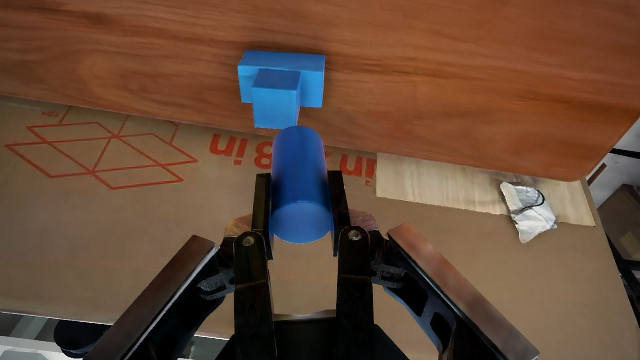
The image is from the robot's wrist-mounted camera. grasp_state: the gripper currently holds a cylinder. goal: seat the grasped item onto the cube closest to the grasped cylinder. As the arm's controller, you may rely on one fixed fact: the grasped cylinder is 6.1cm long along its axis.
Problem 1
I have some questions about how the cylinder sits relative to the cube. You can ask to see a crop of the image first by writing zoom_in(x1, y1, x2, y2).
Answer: zoom_in(190, 30, 430, 270)
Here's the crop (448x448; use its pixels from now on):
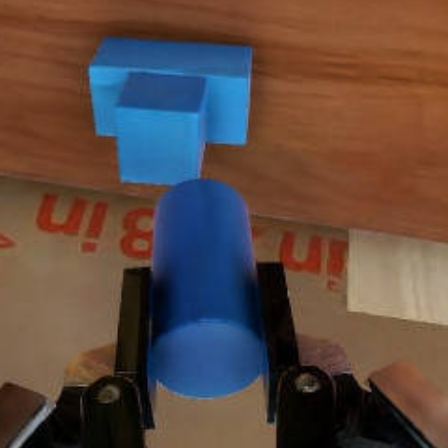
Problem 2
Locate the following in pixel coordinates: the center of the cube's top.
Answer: (157, 149)
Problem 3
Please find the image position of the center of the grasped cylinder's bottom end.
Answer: (201, 217)
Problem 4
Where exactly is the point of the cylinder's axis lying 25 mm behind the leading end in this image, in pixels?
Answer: (203, 268)
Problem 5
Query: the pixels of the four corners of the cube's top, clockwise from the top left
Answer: (112, 106), (199, 113), (198, 188), (119, 182)
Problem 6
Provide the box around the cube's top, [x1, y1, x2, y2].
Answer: [112, 106, 199, 188]
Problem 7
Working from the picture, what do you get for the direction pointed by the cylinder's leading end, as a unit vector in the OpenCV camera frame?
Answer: [-0.07, -0.66, 0.75]
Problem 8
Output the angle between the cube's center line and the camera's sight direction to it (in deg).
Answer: 33
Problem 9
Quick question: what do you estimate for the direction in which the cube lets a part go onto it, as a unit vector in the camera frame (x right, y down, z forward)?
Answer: [0.06, -0.67, 0.74]
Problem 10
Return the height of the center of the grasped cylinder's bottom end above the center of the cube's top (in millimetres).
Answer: 33.7
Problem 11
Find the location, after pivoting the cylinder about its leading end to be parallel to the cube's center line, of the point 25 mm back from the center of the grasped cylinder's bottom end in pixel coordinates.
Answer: (192, 269)
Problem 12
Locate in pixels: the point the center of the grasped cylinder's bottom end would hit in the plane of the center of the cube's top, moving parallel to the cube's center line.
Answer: (211, 160)
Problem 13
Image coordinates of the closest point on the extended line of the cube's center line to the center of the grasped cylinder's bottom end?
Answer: (140, 205)
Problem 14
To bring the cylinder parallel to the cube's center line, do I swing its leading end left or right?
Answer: Right
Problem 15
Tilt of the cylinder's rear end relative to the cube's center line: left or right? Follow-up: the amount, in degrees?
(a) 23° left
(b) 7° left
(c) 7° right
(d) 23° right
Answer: c
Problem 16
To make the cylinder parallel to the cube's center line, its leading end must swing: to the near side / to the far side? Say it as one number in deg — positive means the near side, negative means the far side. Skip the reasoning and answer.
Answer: 3
